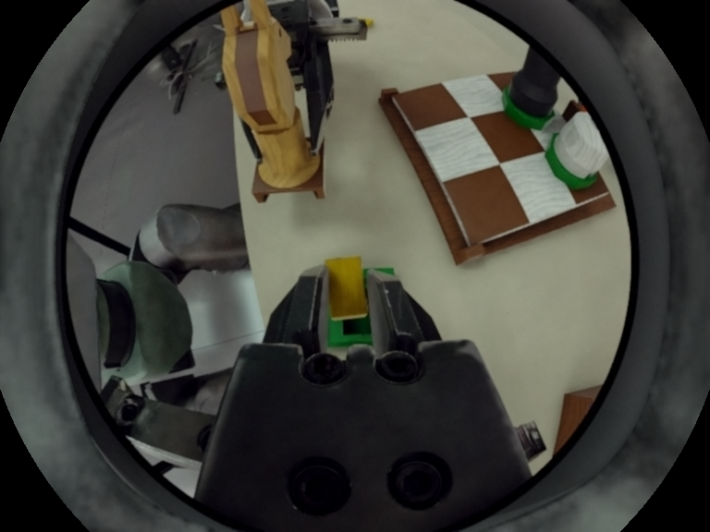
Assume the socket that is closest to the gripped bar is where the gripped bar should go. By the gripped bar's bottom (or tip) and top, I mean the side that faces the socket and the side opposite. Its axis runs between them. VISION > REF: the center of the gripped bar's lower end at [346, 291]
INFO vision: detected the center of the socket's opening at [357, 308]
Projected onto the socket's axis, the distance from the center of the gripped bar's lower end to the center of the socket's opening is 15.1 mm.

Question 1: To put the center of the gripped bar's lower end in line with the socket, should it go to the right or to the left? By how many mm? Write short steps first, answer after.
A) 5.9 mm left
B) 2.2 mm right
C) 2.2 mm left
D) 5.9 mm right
Bottom at [346, 291], socket at [357, 308]
Gap along the axis ≈ 15.1 mm
Pushed straight in, it lands at [346, 296]
Its miss has a component of 11.1 px to the left
Scale that way ≈ 1.88 px/mm
Offset = 11.1 / 1.88 = 5.9 mm
Answer: D

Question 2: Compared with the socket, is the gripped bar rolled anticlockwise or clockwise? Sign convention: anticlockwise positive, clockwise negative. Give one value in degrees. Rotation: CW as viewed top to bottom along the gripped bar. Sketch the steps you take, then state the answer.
Across its bottom, its midline runs from [329, 293] to [362, 289]
Matched to the socket, that would run from [329, 292] to [362, 291]
So it's rolled about 5° anticlockwise
Answer: 5

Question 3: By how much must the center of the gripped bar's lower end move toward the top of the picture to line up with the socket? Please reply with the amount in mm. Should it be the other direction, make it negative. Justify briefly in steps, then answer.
Bottom at [346, 291], socket at [357, 308]
Gap along the axis ≈ 15.1 mm
Pushed straight in, it lands at [346, 296]
Its miss has a component of 12.7 px toward the top of the picture
Scale that way ≈ 1.86 px/mm
Offset = 12.7 / 1.86 = 6.8 mm
Answer: -6.8
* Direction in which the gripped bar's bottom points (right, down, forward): [-0.03, 0.27, 0.96]
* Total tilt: 1 degree
